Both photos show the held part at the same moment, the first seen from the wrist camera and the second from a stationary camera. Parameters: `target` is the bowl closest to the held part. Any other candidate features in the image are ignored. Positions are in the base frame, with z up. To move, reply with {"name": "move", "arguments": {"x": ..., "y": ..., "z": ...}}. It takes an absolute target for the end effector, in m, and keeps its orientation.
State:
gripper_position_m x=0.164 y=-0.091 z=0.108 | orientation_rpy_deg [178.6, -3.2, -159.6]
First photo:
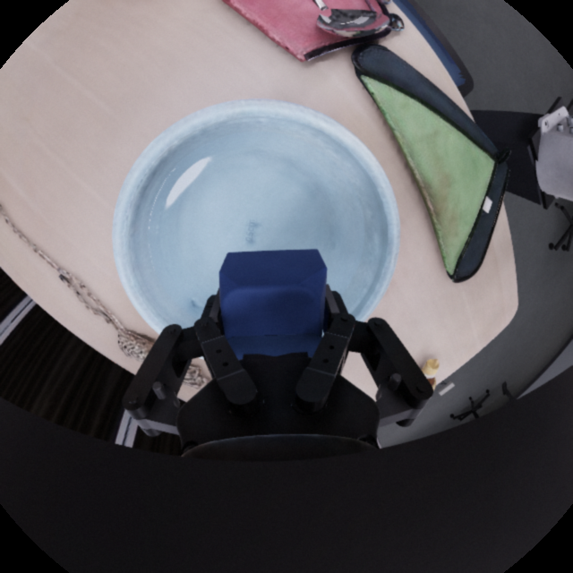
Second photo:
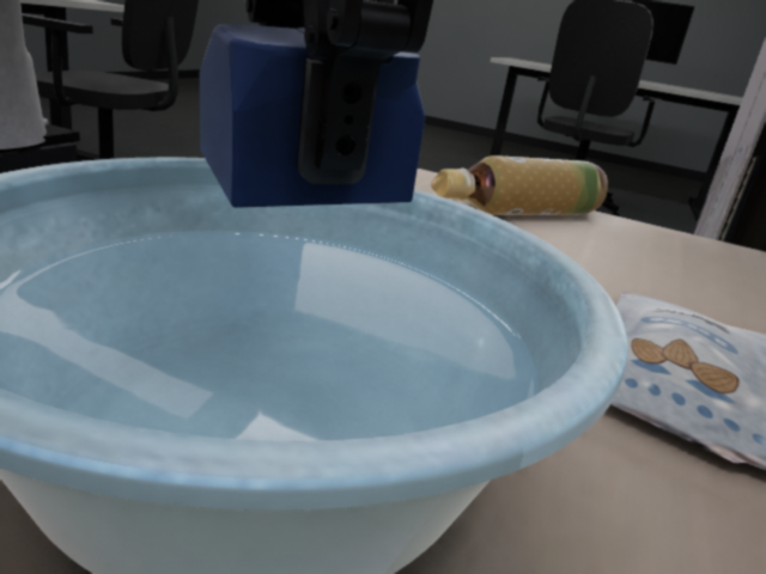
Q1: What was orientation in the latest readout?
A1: [178.6, -3.2, -159.6]
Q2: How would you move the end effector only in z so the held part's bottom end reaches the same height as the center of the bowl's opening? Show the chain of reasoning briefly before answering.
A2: Now at x=0.164 y=-0.091 z=0.108
Move by x=0.000 y=0.000 z=-0.037
x: 0.164 + 0.000 = 0.164
y: -0.091 + 0.000 = -0.091
z: 0.108 - 0.037 = 0.071
Answer: {"name": "move", "arguments": {"x": 0.164, "y": -0.091, "z": 0.071}}
